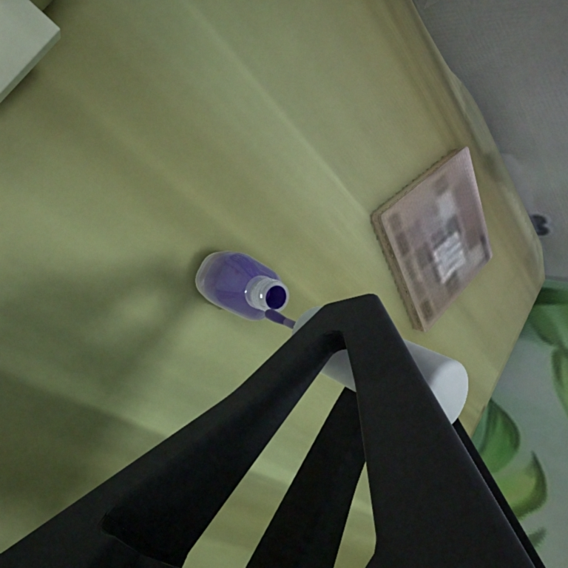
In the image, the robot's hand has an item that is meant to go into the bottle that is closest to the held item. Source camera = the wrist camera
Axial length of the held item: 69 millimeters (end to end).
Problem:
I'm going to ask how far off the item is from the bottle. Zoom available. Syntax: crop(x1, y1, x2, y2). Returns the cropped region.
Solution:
crop(220, 270, 330, 380)
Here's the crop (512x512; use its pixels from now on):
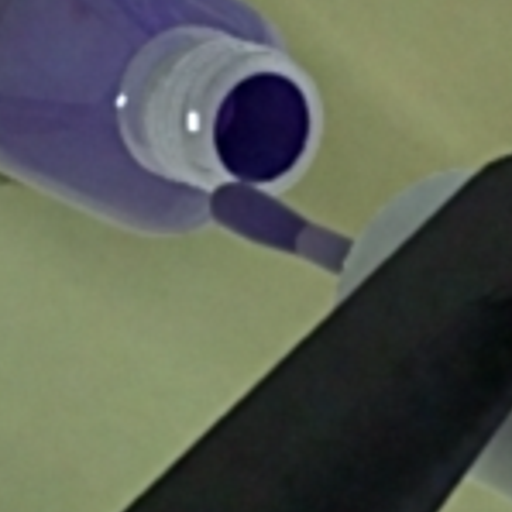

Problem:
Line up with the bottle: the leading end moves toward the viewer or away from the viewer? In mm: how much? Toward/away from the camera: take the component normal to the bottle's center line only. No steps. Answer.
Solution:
Away, 4.8 mm

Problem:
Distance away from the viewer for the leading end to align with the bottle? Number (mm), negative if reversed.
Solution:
4.8

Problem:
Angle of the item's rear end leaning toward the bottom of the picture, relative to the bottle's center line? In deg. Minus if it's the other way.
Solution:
1

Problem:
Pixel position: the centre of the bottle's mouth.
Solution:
(263, 128)

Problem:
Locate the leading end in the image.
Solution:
(224, 201)

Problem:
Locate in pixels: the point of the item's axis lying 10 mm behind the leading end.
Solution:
(293, 234)

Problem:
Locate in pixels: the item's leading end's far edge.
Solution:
(245, 208)

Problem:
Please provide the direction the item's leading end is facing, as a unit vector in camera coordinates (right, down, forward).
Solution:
[-0.53, -0.16, 0.83]

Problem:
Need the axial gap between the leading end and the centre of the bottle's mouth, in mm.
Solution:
6.0 mm

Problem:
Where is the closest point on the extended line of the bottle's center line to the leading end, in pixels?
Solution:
(303, 141)

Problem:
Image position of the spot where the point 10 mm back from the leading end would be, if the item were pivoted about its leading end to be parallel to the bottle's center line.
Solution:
(294, 231)

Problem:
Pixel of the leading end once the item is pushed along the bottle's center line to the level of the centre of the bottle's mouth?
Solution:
(187, 185)
